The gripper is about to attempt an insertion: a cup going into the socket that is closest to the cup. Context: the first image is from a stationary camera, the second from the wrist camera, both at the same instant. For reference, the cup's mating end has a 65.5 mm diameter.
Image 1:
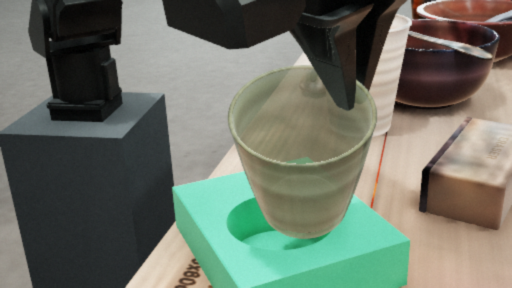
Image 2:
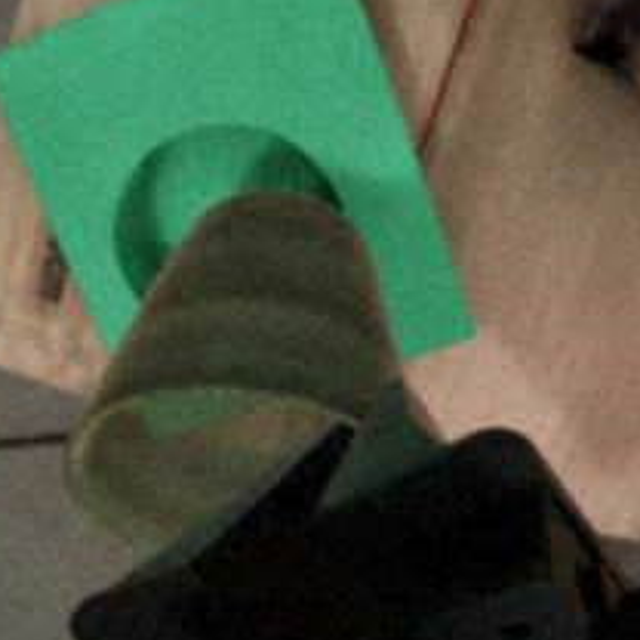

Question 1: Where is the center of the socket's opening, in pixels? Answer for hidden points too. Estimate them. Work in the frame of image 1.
(280, 219)

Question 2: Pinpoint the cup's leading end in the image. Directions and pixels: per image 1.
(304, 205)

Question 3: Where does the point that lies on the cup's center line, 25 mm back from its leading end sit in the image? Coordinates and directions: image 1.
(303, 179)

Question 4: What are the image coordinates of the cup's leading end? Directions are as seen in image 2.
(277, 261)

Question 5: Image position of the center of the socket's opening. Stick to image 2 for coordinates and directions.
(228, 240)

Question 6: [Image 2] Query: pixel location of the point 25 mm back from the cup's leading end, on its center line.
(268, 323)

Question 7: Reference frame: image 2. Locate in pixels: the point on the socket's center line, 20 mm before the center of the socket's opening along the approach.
(220, 262)

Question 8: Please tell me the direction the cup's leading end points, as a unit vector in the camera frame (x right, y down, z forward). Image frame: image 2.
[0.07, -0.57, 0.82]

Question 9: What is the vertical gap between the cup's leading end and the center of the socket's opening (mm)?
10.9 mm

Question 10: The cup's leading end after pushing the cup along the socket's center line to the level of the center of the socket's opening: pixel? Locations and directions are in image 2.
(279, 249)

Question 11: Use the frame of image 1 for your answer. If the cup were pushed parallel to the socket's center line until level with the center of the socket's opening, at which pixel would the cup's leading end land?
(304, 220)

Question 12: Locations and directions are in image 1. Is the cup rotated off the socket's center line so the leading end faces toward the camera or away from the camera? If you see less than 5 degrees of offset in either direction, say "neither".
away

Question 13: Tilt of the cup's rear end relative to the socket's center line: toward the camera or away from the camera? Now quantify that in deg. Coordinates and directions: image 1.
toward, 22 degrees

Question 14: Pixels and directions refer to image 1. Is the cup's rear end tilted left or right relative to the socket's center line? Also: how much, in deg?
left, 1 degree

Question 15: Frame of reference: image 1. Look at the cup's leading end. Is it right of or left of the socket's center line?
right

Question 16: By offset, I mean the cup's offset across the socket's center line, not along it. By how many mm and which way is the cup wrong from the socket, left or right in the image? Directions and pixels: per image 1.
15.4 mm right
